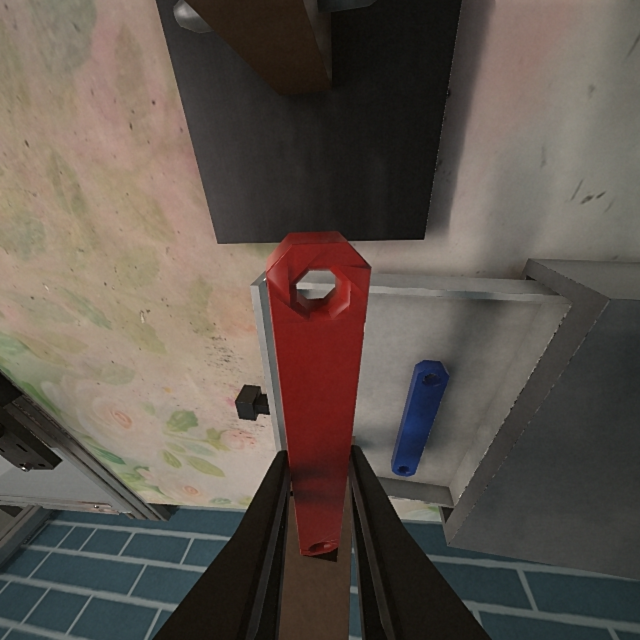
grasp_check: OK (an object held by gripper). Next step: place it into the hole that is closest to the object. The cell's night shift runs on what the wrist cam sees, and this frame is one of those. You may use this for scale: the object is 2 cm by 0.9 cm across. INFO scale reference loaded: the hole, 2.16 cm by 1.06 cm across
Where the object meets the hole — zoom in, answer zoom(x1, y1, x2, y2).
zoom(210, 440, 410, 640)
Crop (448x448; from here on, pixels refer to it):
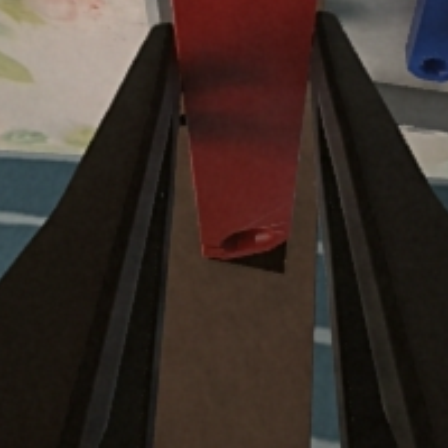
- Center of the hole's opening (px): (246, 239)
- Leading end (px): (244, 230)
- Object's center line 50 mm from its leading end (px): (243, 132)
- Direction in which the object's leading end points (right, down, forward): [0.00, 0.85, 0.53]
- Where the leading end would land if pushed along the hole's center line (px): (244, 272)
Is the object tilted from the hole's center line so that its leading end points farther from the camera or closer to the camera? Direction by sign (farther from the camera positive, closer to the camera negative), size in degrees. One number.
2
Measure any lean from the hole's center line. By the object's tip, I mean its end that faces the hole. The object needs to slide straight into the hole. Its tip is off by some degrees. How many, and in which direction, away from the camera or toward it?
2 degrees, away from the camera.
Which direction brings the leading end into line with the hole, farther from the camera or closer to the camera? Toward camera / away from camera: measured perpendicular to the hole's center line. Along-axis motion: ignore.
Farther
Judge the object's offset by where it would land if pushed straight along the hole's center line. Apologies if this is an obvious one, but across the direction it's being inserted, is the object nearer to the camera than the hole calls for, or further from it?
nearer
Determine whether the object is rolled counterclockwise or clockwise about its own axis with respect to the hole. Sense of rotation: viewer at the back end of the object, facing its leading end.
Counterclockwise
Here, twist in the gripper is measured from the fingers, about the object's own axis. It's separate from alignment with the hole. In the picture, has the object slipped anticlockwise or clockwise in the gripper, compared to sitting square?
anticlockwise
